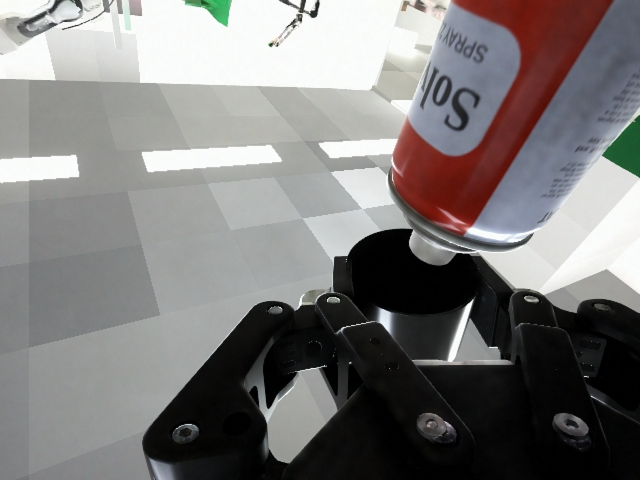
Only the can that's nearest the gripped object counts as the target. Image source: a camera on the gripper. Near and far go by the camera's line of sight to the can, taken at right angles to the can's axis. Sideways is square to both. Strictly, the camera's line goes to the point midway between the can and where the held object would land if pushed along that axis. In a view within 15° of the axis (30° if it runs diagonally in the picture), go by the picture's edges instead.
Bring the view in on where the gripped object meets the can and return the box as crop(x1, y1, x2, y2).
crop(300, 140, 520, 360)
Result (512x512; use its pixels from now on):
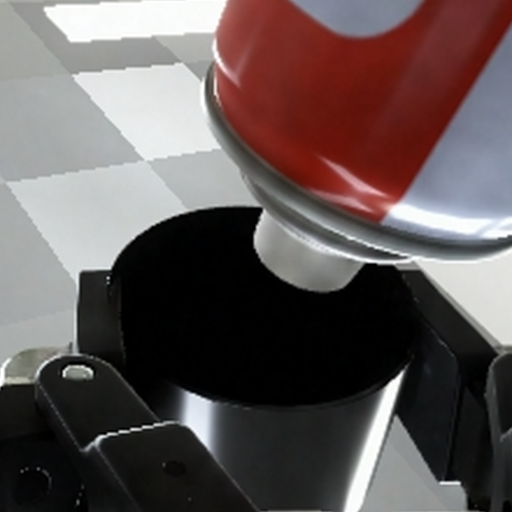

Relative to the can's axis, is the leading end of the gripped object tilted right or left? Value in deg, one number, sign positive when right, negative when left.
-14

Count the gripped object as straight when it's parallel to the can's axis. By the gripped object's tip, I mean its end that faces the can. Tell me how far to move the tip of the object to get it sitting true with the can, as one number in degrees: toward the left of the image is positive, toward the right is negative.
-14°

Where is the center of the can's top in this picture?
(301, 257)

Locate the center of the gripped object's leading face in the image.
(259, 293)

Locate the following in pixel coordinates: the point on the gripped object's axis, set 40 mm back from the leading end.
(236, 444)

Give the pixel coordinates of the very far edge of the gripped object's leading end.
(301, 213)

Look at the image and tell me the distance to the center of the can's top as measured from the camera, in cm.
14.8 cm

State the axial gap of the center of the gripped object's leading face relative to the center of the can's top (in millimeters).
11.4 mm

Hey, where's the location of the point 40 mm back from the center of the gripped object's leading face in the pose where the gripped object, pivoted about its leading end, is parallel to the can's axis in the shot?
(185, 430)

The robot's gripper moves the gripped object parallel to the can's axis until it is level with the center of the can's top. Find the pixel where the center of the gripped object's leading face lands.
(284, 245)

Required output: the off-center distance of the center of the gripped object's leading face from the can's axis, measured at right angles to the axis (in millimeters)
3.4 mm
